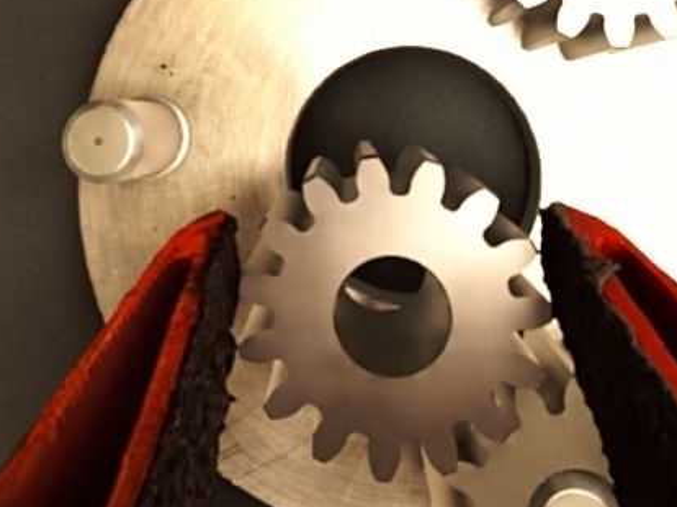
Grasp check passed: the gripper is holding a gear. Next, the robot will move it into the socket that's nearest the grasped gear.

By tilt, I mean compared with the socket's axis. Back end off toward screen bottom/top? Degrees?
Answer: Toward screen bottom, 2°
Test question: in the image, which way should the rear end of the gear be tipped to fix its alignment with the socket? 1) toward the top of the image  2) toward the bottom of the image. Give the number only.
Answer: 1
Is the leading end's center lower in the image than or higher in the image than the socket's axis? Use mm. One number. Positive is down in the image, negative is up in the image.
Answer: +14.3
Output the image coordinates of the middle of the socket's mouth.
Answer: (411, 172)
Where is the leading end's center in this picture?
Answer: (381, 264)
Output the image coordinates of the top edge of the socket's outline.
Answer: (409, 45)
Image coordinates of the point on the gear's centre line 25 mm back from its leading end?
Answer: (392, 315)
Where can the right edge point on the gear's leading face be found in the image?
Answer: (506, 265)
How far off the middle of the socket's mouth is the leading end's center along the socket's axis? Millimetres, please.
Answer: Hard to tell when looking along the axis: about 5 to 19 mm. A side view would help.
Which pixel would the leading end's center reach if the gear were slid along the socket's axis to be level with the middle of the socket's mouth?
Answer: (379, 245)
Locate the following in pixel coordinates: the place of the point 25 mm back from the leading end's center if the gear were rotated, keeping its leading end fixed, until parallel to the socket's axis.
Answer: (387, 307)
